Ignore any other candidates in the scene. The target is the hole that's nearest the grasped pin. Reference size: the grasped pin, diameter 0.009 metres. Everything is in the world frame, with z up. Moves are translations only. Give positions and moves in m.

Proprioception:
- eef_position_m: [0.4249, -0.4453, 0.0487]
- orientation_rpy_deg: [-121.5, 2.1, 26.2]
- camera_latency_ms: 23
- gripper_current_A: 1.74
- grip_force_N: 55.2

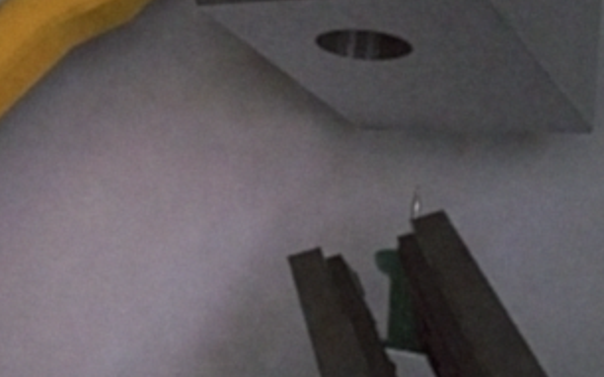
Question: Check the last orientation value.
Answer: [-121.5, 2.1, 26.2]
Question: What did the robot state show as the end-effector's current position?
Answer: [0.4249, -0.4453, 0.0487]
